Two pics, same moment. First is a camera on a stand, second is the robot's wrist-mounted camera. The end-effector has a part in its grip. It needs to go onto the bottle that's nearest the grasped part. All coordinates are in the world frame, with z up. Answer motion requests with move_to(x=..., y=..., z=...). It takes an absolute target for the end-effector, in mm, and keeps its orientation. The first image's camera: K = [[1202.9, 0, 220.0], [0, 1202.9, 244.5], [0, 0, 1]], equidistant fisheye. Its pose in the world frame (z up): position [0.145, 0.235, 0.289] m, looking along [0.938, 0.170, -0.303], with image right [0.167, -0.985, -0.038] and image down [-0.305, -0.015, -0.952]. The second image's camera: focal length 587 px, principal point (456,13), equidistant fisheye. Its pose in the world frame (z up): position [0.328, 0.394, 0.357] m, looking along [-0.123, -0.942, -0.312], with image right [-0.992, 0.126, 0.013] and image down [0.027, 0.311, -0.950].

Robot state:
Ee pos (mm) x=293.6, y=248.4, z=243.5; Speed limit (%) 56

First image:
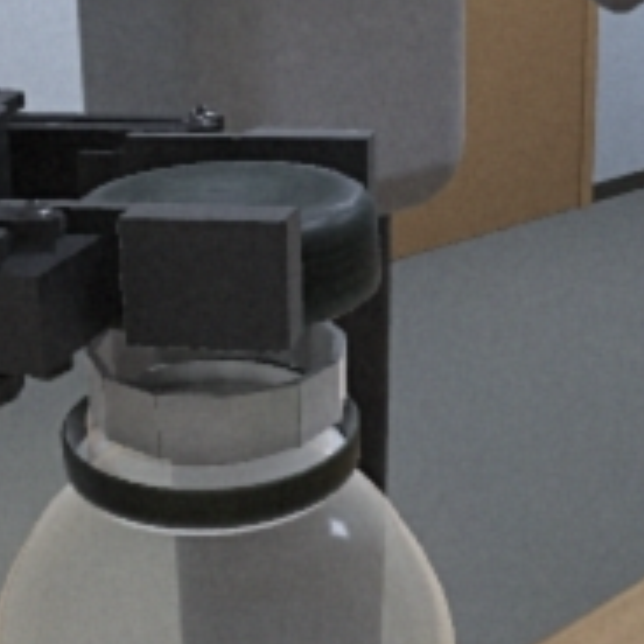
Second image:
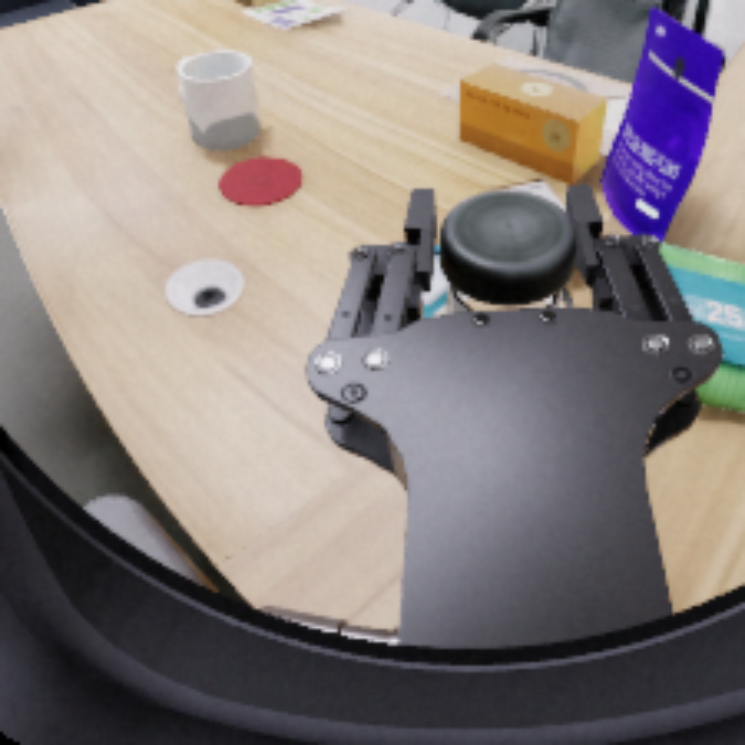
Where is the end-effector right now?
x=293.6, y=248.4, z=243.5

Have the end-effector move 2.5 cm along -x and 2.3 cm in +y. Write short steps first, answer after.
Now at x=293.6, y=248.4, z=243.5
Move by x=-25.0, y=23.0, z=0.0
x: 293.6 - 25.0 = 268.6
y: 248.4 + 23.0 = 271.4
z: 243.5 + 0.0 = 243.5
=> move_to(x=268.6, y=271.4, z=243.5)
